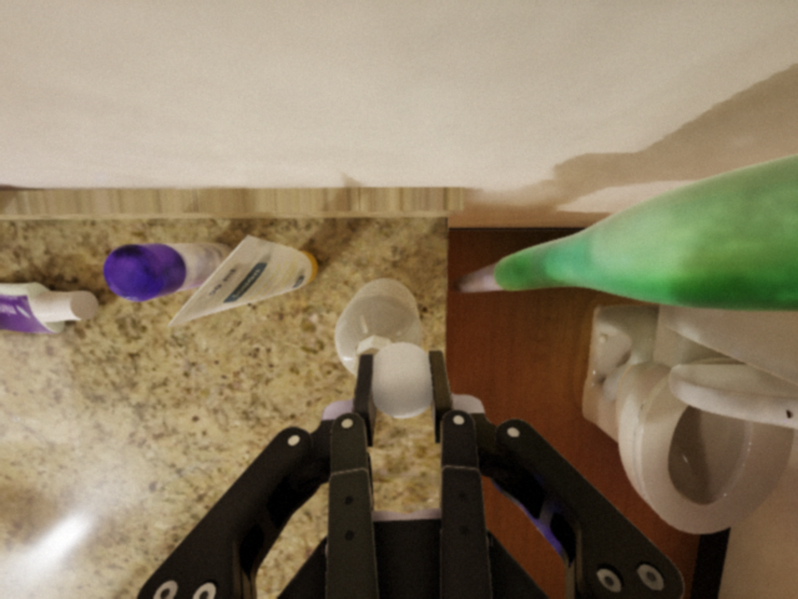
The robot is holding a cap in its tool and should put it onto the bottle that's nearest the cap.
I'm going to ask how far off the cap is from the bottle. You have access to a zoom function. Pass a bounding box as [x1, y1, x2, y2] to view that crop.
[320, 280, 490, 450]
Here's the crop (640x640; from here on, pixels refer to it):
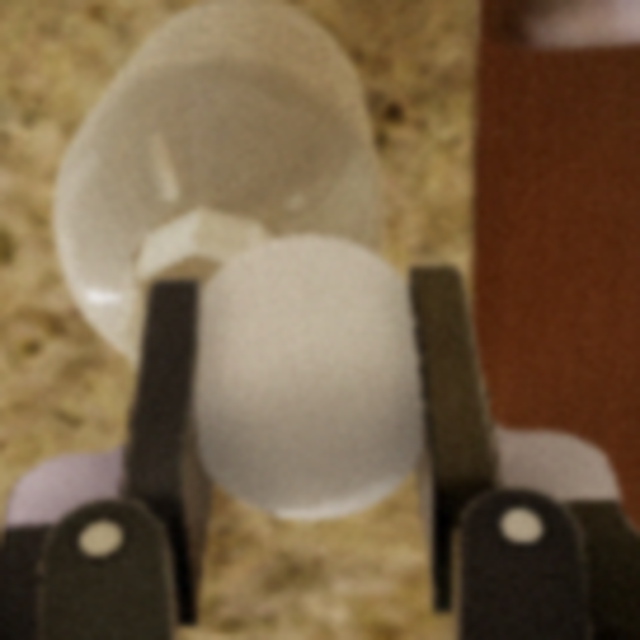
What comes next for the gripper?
Tilt the cap's back end 17° closer to the camera, pivoting on its leading end. Move the cap 14 mm left and 4 mm farther from the camera. Then push it straight on.
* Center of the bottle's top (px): [201, 326]
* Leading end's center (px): [306, 325]
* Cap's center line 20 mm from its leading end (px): [309, 432]
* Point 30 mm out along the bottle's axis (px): [183, 422]
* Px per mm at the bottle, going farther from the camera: 7.1
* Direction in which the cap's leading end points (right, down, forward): [-0.01, -0.45, 0.89]
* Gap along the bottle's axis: 6 mm
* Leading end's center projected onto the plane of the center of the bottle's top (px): [306, 308]
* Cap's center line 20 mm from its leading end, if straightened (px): [309, 388]
